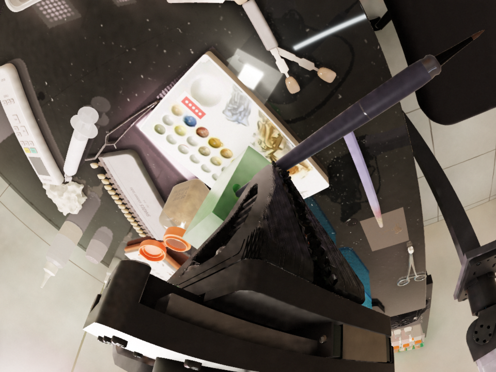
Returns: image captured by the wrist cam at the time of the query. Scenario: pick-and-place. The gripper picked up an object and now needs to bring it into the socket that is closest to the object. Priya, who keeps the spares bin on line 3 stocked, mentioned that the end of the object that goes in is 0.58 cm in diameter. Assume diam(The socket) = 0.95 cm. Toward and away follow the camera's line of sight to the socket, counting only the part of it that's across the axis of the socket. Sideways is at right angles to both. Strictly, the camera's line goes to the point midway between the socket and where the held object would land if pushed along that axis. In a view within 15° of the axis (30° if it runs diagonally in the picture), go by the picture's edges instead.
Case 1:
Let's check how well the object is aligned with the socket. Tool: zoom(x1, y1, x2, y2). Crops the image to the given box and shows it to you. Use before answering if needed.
zoom(190, 140, 290, 240)
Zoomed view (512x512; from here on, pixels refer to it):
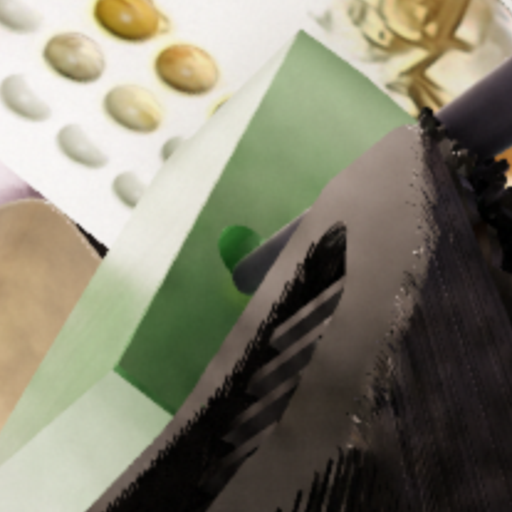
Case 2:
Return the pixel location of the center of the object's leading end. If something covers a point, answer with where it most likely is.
(243, 282)
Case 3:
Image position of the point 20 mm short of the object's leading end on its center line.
(339, 217)
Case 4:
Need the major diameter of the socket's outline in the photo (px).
74
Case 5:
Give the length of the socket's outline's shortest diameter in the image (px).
47
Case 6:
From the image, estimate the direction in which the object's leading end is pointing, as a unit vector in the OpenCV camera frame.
[-0.58, 0.39, 0.72]
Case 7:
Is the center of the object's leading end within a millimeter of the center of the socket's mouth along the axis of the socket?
yes
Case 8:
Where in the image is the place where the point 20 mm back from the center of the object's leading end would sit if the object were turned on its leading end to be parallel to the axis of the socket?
(343, 197)
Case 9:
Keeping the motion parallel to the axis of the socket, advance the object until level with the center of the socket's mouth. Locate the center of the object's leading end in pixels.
(240, 284)
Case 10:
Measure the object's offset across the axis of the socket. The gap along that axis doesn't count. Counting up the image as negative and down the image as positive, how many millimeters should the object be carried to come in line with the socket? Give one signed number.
-1.9 mm
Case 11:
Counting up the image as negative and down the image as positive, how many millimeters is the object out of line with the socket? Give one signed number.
+1.9 mm
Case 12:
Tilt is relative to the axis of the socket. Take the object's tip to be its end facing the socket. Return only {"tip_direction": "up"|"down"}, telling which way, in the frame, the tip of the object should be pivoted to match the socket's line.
{"tip_direction": "down"}
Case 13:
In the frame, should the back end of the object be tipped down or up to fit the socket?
up
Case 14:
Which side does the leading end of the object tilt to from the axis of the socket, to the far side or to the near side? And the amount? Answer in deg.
8 degrees to the far side
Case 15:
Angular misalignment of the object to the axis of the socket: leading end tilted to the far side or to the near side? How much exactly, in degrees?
8 degrees to the far side
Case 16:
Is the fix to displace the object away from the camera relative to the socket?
Yes
